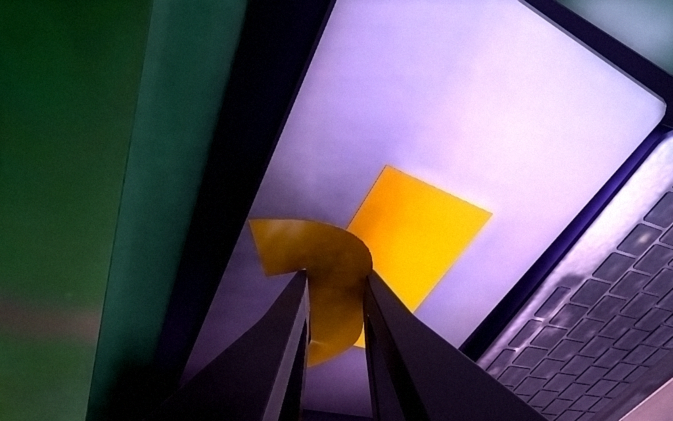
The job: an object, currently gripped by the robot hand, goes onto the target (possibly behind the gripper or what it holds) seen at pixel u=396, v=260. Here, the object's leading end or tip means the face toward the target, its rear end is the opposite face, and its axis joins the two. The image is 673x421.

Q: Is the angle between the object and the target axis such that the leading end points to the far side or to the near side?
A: Near side
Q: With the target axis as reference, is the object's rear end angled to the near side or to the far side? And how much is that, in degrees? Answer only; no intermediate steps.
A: Far side, 19 deg
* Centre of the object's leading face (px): (324, 306)
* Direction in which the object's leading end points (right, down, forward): [-0.17, -0.76, 0.63]
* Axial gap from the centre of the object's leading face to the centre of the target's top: 17.4 mm
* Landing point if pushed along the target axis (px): (319, 273)
